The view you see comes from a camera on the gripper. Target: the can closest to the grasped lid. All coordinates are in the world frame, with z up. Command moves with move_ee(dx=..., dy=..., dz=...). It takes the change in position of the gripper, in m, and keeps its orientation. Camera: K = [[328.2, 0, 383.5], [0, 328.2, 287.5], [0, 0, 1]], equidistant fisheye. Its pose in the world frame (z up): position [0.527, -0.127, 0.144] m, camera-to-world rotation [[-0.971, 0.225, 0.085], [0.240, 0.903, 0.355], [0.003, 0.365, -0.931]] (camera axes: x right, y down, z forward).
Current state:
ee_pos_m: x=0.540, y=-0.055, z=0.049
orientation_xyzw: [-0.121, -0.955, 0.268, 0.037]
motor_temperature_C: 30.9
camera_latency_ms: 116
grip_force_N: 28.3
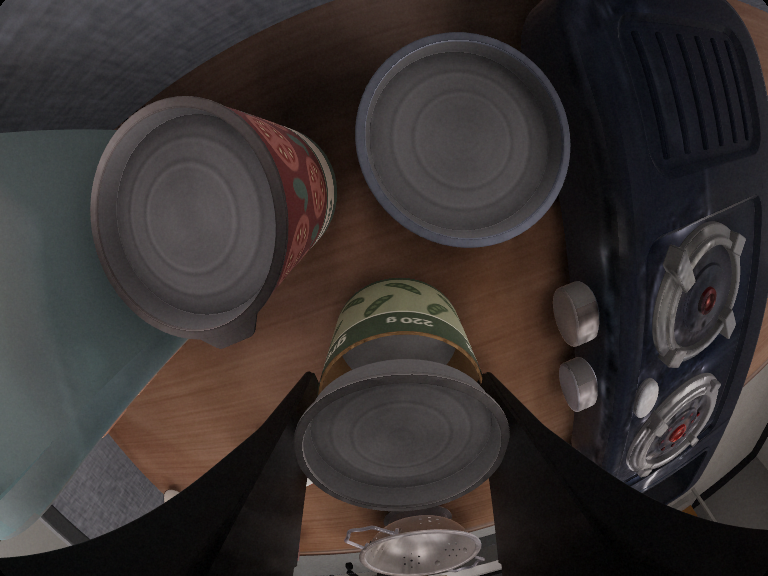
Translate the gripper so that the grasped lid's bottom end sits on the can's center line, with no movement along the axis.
move_ee(dx=0.000, dy=0.005, dz=0.000)
